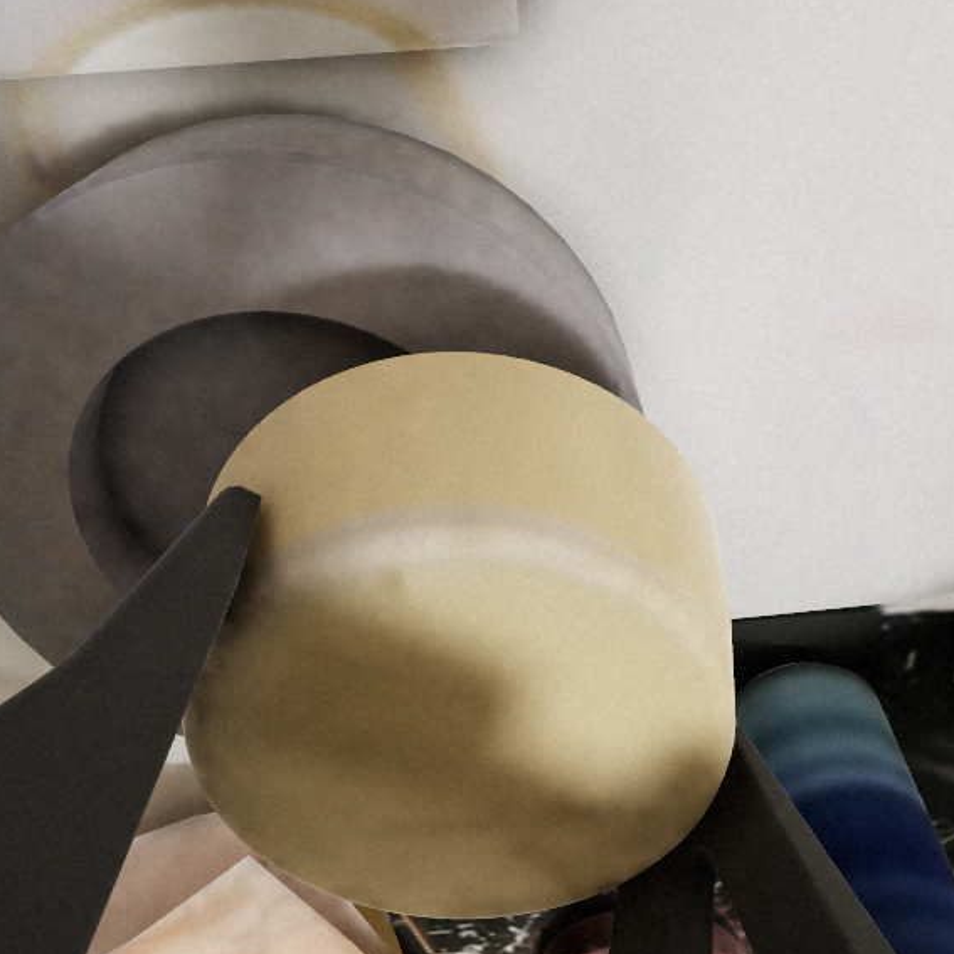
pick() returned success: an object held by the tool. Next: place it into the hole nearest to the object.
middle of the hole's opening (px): (295, 518)
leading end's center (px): (462, 584)
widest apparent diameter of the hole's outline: 455 px
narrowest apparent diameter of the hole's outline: 360 px
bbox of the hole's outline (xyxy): [69, 312, 515, 680]
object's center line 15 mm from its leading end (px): (460, 668)
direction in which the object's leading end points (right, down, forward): [-0.02, -0.51, 0.86]
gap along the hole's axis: 0.023 m
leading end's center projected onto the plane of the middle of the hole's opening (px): (468, 485)
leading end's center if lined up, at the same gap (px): (261, 620)
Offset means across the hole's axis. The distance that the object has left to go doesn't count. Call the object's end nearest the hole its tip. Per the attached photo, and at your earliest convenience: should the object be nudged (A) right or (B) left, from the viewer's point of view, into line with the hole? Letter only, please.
B
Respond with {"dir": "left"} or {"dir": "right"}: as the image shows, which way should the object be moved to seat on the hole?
{"dir": "left"}
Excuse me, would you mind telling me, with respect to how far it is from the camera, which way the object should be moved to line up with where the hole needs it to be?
Farther from the camera
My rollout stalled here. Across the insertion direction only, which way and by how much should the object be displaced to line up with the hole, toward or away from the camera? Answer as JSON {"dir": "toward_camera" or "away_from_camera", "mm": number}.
{"dir": "away_from_camera", "mm": 12}
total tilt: 1°
